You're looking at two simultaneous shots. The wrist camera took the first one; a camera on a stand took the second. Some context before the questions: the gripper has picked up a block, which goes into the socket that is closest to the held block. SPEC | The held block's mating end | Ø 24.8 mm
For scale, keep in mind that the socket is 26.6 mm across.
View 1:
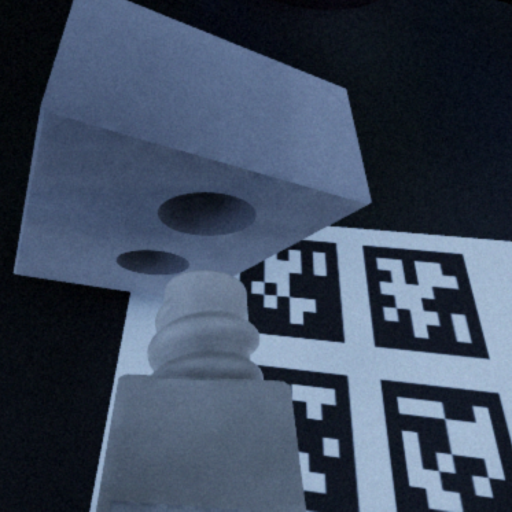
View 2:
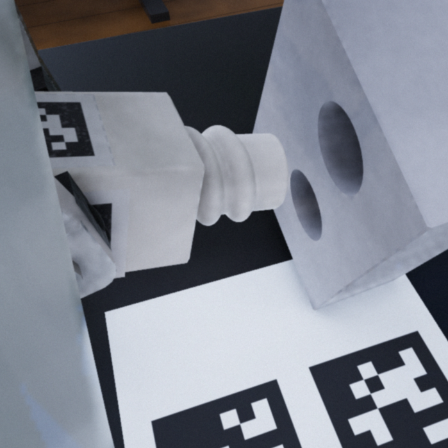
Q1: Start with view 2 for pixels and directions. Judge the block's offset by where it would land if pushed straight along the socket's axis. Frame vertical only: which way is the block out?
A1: Toward the bottom
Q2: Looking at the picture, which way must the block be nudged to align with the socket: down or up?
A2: Up
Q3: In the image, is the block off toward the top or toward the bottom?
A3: Bottom
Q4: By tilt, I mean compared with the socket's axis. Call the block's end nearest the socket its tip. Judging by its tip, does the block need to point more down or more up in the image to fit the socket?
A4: up
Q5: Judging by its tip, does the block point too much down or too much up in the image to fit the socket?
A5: down
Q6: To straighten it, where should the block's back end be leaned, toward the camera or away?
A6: It should be leaned away from the camera.
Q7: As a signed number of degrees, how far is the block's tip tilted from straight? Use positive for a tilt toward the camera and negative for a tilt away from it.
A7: -10.4°
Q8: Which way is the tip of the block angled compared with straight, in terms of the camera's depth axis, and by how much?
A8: Away from the camera, 10.4°
